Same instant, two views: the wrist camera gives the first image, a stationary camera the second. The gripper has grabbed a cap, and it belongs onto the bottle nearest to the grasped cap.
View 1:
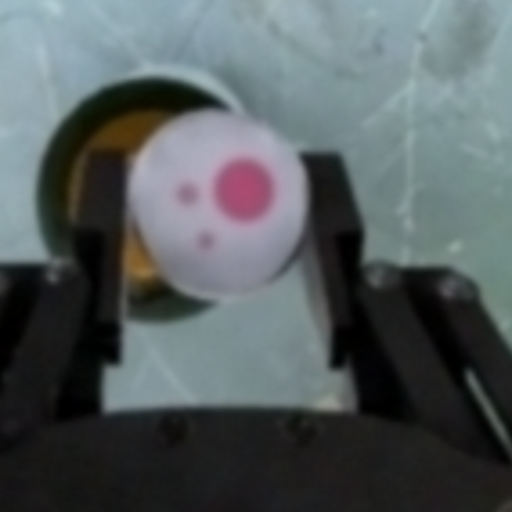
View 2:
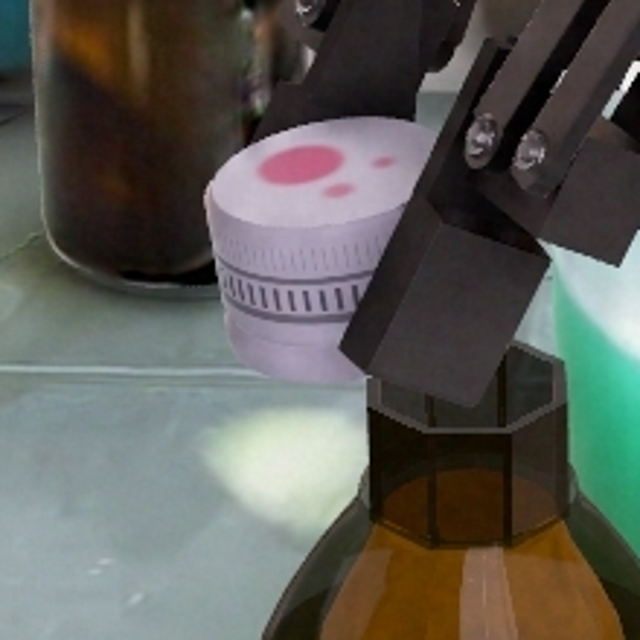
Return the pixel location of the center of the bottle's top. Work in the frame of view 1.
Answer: (141, 236)
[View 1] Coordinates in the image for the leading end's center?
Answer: (212, 196)
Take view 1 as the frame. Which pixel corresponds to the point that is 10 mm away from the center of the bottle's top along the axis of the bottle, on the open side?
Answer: (136, 249)
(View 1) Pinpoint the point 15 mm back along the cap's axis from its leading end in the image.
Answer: (218, 202)
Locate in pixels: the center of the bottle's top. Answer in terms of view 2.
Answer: (467, 383)
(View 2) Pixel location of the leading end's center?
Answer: (357, 318)
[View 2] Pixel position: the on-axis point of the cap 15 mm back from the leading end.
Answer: (335, 199)
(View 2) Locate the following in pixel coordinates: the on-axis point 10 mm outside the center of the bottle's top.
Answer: (466, 303)
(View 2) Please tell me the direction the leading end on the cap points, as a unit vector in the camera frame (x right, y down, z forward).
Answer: [0.15, 0.88, 0.46]
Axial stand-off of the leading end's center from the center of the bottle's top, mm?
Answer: 4 mm
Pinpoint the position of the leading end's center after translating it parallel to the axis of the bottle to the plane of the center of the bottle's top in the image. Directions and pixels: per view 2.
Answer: (358, 348)
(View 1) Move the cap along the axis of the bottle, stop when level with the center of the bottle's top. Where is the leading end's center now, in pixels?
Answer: (212, 193)
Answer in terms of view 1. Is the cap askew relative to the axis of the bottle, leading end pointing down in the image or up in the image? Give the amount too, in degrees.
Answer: Down, 6 deg
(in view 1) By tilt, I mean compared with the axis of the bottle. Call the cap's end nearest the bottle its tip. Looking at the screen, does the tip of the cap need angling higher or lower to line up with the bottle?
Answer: Higher
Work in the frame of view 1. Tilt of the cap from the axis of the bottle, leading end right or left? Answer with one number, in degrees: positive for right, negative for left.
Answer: -4
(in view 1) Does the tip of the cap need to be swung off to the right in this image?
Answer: Yes.
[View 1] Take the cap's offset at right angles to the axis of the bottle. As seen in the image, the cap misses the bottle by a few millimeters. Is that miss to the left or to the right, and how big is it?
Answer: To the right, 13 mm
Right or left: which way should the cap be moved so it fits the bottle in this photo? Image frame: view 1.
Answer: left
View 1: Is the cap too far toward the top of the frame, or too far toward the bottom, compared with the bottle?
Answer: Too far toward the top
